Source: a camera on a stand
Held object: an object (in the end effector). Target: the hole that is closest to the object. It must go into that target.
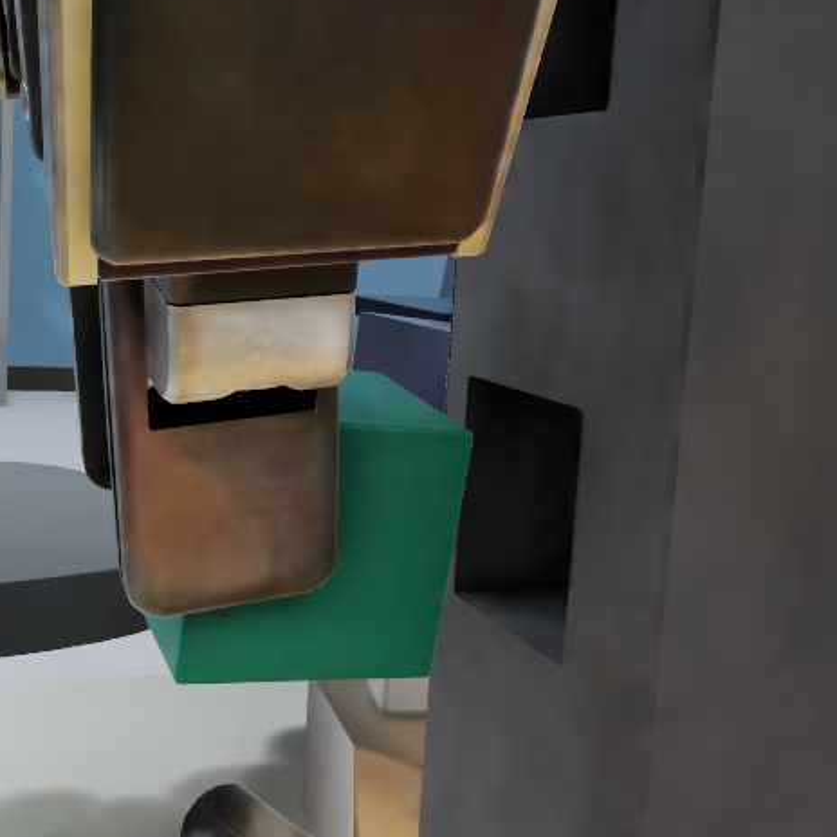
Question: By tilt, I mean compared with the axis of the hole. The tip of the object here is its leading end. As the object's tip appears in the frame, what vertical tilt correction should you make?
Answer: Tip tilted up
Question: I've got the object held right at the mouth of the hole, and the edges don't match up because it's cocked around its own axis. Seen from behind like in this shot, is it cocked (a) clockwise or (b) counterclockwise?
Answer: a
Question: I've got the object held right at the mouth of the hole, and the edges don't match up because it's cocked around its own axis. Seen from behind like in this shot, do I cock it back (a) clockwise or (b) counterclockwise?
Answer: b
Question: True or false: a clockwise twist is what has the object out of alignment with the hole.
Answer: True
